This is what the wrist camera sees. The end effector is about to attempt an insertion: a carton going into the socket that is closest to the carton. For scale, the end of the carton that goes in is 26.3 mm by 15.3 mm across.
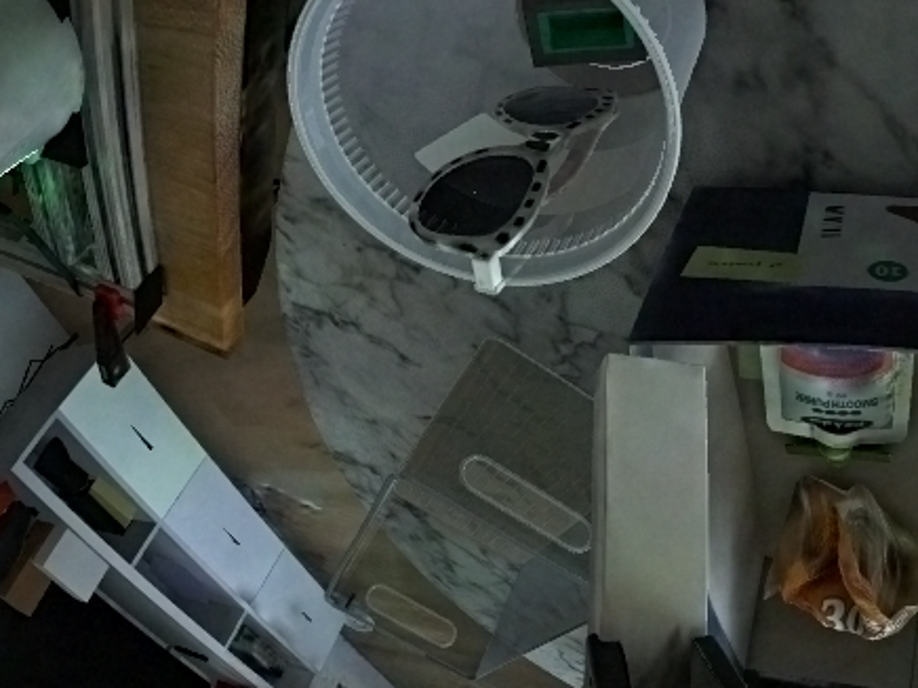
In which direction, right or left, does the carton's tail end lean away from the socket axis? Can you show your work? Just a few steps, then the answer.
Leading end at [648, 369]
50 mm back along its center line: [648, 556]
If it were straight, that would be at [659, 554]
The difference has a component of 11.0 px left
At about 4.08 px/mm, that's 11.0 / 4.08 = 2.7 mm
Its tail end leans asin(2.7 / 50) = 3° that way, so its leading end points right
=> Left
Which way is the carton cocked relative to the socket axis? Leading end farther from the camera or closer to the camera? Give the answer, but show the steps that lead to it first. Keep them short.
If it were straight, the carton would be seen about 63° from end-on
It's seen about 66° from end-on
Its tail end leans 66 - 63 = 3° farther from the camera, so its leading end points closer to the camera
=> Closer
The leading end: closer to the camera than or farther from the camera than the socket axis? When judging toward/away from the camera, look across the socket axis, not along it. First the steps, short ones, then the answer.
Leading end at [648, 369], socket at [586, 30]
Gap along the axis ≈ 140.2 mm
Pushed straight in, it lands at [615, 48]
Its miss has a component of 20.6 px farther from the camera
Scale that way ≈ 2.06 px/mm
Offset = 20.6 / 2.06 = 10.0 mm
=> Farther
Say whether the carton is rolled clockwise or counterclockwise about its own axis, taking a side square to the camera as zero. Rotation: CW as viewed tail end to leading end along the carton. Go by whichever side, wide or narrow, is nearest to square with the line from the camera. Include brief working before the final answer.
Across its leading end, its midline runs from [599, 363] to [695, 375]
Square to the camera, that would run from [598, 369] to [698, 369]
So it's rolled about 17° clockwise
=> Clockwise
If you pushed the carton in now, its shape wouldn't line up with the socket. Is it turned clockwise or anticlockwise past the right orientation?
It's turned clockwise past it.
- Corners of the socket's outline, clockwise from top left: [545, 16], [624, 10], [626, 45], [550, 49]
